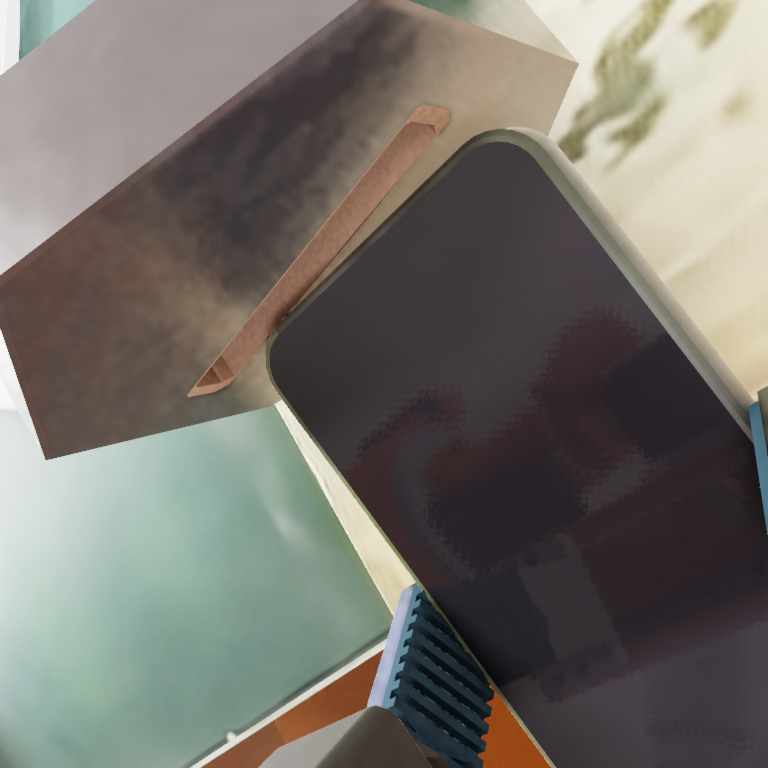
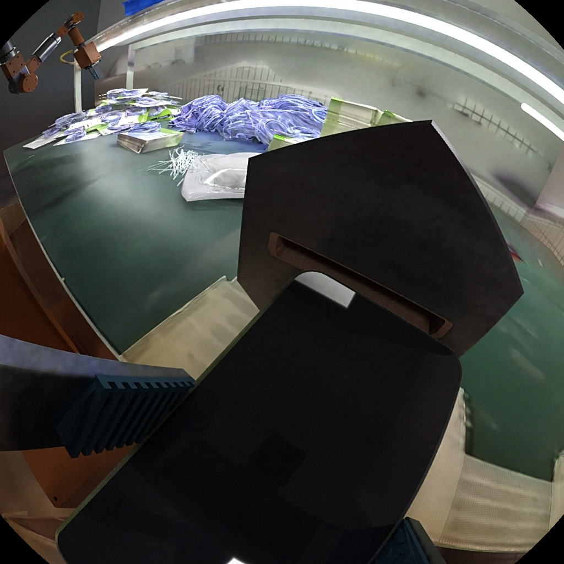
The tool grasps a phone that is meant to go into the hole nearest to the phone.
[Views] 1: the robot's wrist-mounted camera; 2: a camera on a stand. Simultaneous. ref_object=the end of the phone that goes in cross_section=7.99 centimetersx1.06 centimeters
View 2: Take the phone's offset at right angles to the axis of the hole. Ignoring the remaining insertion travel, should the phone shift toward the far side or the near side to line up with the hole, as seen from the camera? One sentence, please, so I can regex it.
It should shift toward the near side.
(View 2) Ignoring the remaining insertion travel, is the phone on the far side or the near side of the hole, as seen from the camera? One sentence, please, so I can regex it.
It is on the far side.
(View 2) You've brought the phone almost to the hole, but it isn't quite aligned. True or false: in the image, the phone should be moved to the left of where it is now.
True
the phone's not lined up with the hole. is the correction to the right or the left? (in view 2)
to the left
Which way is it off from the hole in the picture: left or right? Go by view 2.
Right
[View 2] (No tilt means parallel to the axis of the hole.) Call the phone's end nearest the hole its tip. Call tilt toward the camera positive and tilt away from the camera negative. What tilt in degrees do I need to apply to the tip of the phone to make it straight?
-10°
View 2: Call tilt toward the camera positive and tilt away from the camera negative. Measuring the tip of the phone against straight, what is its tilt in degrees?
+10°
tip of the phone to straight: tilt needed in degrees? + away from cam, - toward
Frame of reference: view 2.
+10°
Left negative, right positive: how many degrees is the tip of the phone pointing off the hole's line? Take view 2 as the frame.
7°
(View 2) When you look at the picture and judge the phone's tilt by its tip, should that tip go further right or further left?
The tip should go further left.
